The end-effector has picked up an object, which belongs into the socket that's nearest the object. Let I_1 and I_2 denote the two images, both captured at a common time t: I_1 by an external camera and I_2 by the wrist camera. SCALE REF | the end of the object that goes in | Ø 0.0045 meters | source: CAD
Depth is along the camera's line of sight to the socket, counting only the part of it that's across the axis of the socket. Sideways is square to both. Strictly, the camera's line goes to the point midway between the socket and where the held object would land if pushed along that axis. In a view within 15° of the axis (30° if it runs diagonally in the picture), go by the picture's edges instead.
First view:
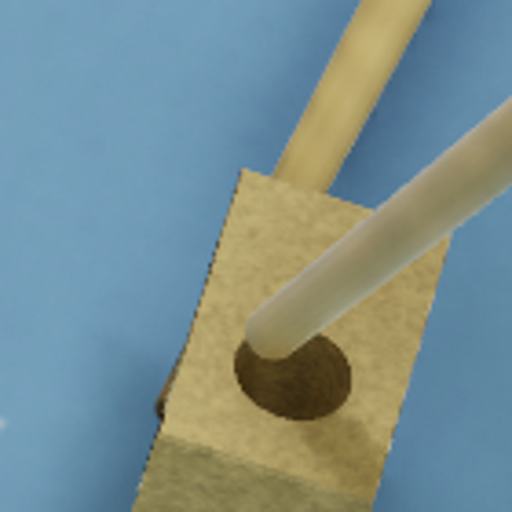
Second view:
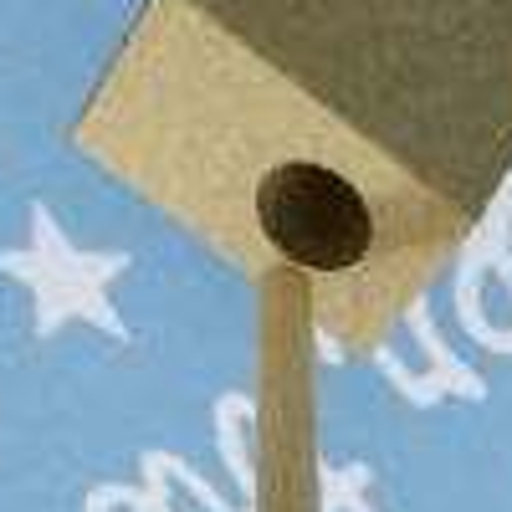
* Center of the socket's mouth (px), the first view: (293, 372)
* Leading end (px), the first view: (269, 335)
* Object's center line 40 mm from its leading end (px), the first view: (443, 197)
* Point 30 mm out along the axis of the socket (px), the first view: (375, 127)
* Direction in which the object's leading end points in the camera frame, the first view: [-0.27, 0.30, 0.92]
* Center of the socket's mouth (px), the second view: (313, 217)
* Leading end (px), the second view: (284, 282)
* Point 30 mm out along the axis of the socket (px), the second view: (145, 469)
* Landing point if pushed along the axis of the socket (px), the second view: (307, 247)
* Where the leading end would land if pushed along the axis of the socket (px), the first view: (257, 370)
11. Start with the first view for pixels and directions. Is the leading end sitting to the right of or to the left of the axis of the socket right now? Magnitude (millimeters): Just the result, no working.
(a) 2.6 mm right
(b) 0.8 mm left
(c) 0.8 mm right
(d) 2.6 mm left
d
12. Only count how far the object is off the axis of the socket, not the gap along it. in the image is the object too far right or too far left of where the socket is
too far left
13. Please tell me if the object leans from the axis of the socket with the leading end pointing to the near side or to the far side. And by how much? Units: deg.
Far side, 19.4 degrees
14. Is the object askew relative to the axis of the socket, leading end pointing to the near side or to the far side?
Far side
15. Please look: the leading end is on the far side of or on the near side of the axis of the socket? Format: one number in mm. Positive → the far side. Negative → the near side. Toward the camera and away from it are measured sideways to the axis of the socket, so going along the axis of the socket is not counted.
-1.0
